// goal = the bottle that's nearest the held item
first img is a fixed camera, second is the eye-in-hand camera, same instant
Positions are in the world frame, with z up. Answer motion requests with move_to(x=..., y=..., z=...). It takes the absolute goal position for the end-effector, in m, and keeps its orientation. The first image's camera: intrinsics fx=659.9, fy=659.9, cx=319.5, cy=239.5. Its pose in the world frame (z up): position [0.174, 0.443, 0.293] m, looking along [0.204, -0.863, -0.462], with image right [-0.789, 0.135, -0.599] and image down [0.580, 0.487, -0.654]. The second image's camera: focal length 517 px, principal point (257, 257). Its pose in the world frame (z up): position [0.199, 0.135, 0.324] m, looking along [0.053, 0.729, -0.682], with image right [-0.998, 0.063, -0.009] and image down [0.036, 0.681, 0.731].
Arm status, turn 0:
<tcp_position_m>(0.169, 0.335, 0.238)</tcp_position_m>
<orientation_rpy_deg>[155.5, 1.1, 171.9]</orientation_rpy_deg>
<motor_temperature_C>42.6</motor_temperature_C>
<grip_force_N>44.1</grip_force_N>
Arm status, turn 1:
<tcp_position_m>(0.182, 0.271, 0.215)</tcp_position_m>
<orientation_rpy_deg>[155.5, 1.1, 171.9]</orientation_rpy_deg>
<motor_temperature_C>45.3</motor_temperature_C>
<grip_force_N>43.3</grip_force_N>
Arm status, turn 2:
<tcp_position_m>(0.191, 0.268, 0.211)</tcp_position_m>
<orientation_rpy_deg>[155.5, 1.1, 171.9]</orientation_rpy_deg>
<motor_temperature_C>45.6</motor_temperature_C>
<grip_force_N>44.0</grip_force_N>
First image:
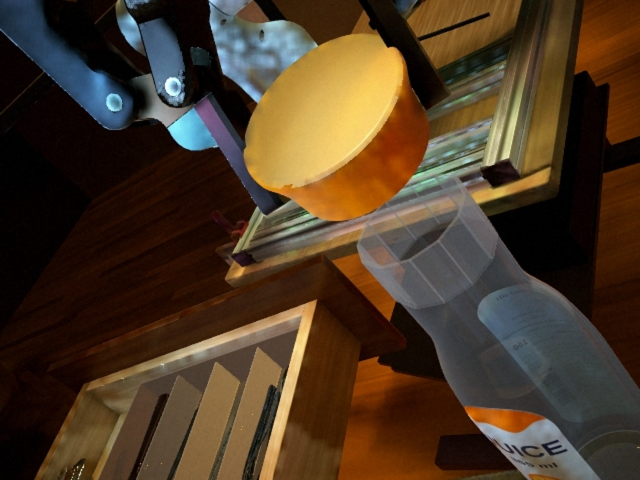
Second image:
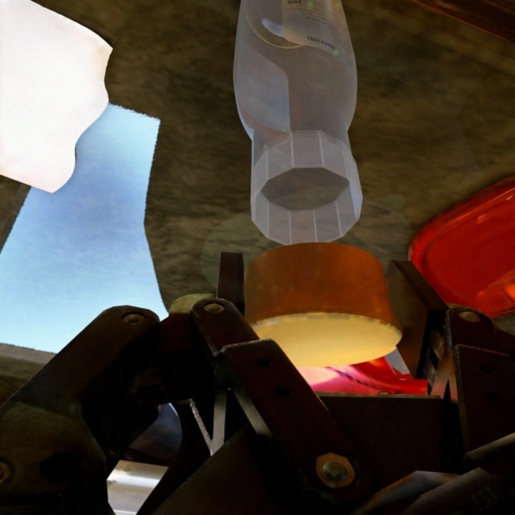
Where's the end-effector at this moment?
(0.191, 0.268, 0.211)
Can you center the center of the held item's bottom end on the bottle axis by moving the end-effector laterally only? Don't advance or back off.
move_to(x=0.192, y=0.265, z=0.211)
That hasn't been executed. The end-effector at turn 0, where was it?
(0.169, 0.335, 0.238)
